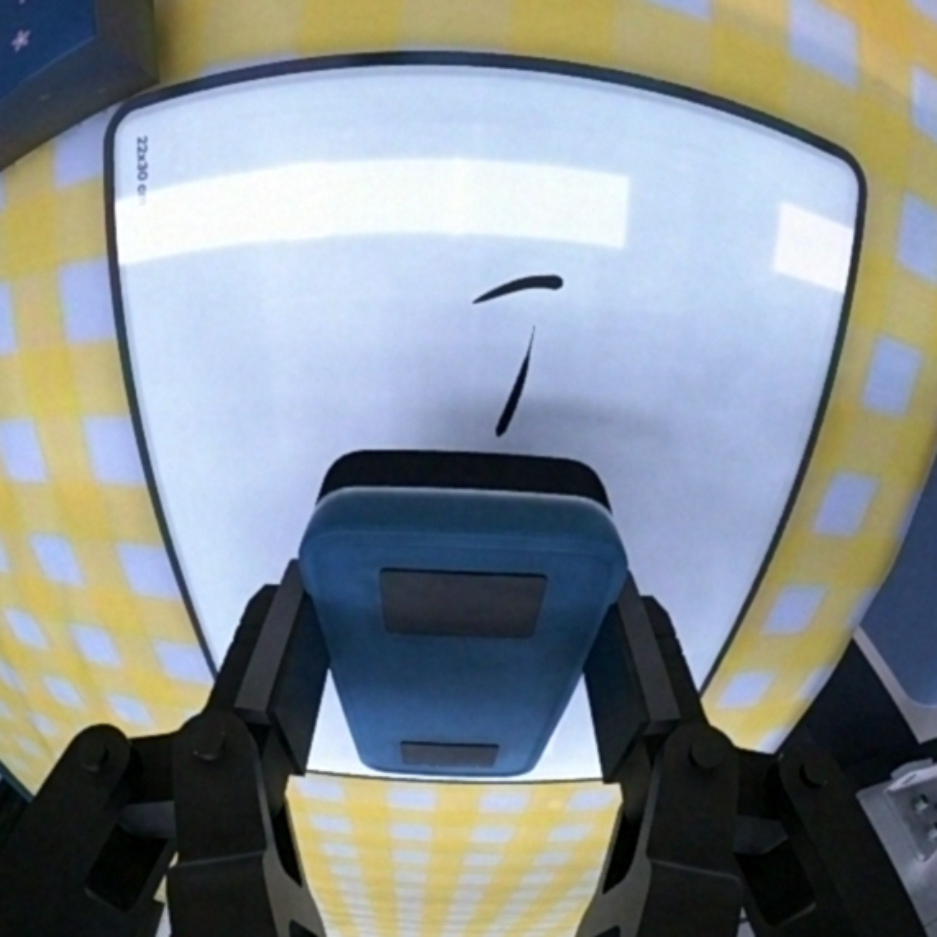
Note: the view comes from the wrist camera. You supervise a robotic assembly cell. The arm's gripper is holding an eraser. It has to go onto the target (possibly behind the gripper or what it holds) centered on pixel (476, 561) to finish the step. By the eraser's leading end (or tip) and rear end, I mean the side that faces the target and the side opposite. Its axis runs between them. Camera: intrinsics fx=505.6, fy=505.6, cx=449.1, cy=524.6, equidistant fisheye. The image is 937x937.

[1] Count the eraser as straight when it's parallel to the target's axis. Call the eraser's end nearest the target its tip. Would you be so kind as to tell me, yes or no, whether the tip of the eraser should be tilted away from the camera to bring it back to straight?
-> Yes

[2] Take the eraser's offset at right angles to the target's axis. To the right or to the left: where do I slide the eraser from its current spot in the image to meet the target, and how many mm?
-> To the right, 6 mm

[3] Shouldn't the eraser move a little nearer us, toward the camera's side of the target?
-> No

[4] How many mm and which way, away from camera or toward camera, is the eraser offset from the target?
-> 9 mm toward the camera.
